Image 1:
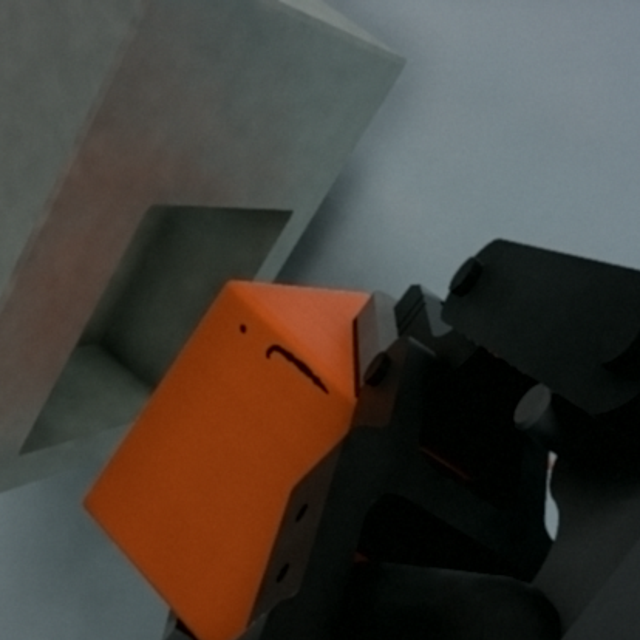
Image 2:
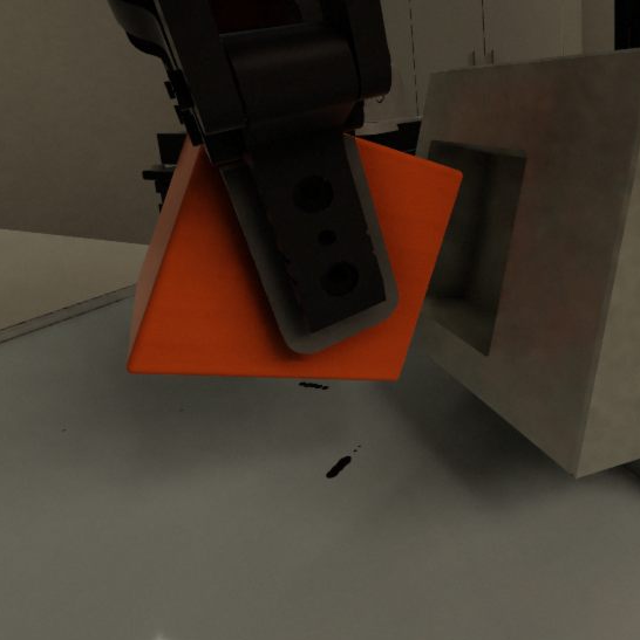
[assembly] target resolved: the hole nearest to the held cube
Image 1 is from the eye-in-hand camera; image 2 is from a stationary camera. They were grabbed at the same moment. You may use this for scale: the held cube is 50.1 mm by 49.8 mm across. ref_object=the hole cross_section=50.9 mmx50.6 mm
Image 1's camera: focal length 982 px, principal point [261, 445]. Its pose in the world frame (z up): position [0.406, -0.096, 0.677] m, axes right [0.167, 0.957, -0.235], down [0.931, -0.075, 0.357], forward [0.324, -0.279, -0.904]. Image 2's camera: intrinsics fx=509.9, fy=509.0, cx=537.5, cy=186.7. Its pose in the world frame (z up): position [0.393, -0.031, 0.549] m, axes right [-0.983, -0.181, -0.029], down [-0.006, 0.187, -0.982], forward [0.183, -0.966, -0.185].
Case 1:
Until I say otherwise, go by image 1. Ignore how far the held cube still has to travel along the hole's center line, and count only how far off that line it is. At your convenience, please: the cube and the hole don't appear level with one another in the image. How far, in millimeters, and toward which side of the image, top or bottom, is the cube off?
Toward the bottom, 1 mm
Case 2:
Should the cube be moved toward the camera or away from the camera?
toward the camera
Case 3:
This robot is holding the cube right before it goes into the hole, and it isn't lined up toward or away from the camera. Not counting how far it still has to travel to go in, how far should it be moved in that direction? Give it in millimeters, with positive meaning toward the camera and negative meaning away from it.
+8 mm
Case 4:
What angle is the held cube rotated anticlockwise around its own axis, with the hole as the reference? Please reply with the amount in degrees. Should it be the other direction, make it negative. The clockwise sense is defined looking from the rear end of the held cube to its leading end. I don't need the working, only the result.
-2
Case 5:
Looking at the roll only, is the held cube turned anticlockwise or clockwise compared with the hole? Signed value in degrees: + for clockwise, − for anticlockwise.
2
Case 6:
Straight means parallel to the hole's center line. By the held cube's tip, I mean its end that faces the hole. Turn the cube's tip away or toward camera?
toward
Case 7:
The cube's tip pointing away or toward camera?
away
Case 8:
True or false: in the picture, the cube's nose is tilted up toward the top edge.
True
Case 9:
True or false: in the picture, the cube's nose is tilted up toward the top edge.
True
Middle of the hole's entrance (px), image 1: [164, 325]
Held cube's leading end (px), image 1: [229, 390]
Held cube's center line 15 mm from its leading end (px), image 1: [283, 445]
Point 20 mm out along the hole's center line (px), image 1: [244, 393]
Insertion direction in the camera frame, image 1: [-0.73, -0.63, 0.25]
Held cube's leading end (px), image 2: [393, 249]
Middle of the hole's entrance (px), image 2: [455, 233]
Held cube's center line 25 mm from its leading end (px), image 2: [296, 230]
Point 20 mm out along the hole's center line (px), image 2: [387, 227]
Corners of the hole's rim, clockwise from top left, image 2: [430, 139], [528, 150], [488, 358], [400, 296]
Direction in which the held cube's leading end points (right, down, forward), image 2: [0.75, 0.26, 0.61]
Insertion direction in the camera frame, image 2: [0.76, 0.14, 0.64]
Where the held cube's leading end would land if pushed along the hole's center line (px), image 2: [443, 253]
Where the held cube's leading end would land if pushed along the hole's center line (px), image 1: [172, 341]
